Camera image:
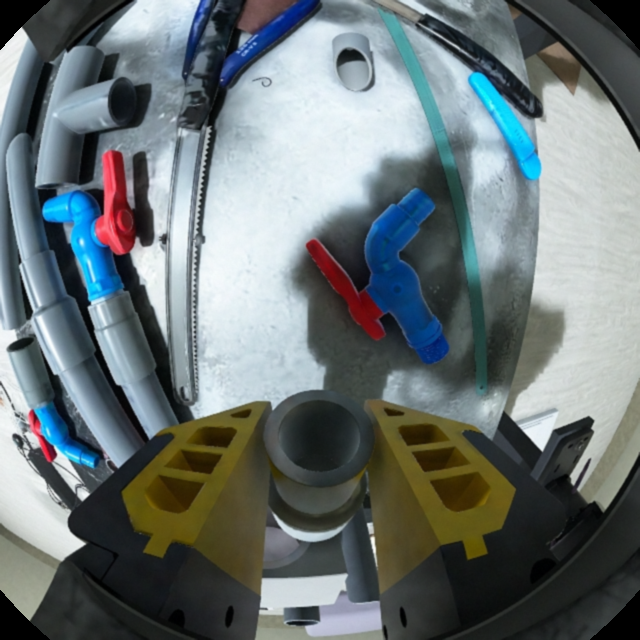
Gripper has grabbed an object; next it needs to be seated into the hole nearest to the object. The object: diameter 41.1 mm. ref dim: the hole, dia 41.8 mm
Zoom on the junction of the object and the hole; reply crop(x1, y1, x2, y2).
crop(120, 260, 490, 630)
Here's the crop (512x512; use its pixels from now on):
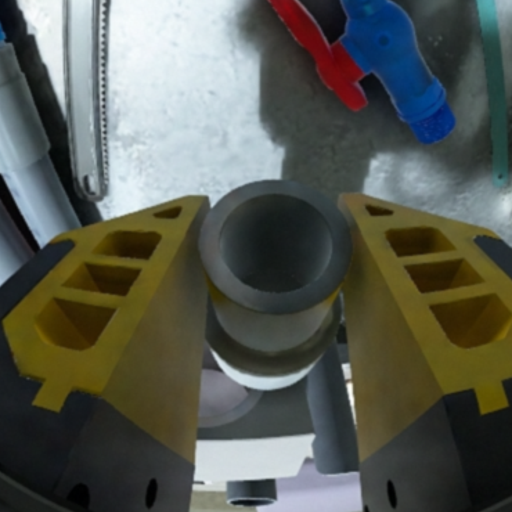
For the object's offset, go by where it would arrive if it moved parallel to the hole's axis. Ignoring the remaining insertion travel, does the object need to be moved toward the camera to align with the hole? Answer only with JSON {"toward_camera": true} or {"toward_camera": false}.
{"toward_camera": true}
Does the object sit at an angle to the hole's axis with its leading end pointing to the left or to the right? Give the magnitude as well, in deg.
right, 3°
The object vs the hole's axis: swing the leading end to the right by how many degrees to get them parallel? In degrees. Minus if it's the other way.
-3
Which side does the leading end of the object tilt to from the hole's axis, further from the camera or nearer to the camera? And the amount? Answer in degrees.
further, 22°
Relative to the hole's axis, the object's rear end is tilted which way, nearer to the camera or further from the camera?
nearer
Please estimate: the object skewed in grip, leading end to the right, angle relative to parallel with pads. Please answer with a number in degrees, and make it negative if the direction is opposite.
-3
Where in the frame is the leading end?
(266, 338)
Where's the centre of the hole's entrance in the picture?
(198, 369)
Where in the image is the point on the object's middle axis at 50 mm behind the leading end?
(270, 297)
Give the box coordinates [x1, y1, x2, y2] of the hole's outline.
[143, 328, 255, 416]
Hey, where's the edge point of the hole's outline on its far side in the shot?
(202, 328)
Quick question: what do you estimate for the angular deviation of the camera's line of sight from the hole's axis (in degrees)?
31°
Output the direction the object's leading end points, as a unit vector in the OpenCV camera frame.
[-0.05, 0.76, 0.64]
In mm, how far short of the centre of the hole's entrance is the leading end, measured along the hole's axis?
10.1 mm
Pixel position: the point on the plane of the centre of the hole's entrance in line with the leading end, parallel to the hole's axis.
(264, 352)
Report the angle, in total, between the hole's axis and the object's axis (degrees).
22°
